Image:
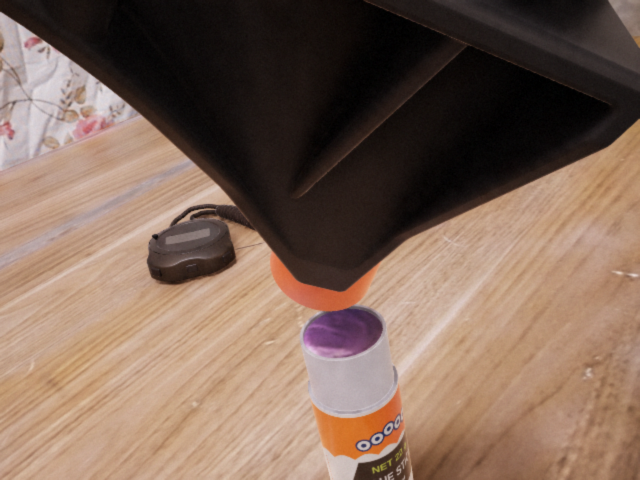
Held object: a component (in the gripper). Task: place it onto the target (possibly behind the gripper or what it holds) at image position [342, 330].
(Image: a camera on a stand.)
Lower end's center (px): (321, 266)
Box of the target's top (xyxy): [299, 303, 386, 360]
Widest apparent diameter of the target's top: 88 px
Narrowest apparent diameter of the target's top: 55 px
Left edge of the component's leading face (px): (270, 267)
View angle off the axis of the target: 52 degrees
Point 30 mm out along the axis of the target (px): (324, 237)
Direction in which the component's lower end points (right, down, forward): [-0.21, 0.62, 0.76]
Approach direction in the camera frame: [0.17, 0.86, 0.48]
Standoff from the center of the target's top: 21 mm
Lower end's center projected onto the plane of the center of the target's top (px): (334, 331)
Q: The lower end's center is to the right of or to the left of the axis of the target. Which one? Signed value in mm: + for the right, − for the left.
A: -2
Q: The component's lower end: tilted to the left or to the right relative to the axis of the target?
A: Left
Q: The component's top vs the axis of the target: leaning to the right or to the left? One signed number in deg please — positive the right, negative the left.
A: 19
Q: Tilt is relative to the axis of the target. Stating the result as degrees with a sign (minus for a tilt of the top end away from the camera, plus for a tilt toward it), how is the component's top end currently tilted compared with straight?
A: +25°
